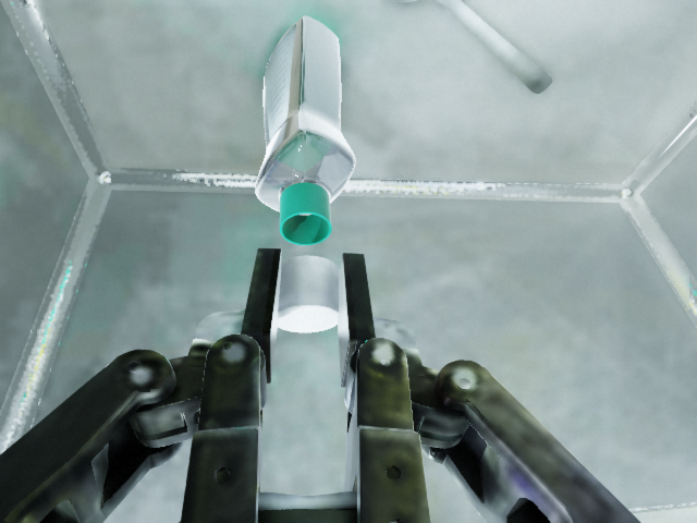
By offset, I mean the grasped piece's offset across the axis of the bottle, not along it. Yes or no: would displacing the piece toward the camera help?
No
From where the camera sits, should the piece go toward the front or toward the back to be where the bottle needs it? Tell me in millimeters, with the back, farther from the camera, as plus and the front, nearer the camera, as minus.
+2.9 mm
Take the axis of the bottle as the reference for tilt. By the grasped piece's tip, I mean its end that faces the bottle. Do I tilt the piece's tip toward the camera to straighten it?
No.
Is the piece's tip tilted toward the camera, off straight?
Yes.
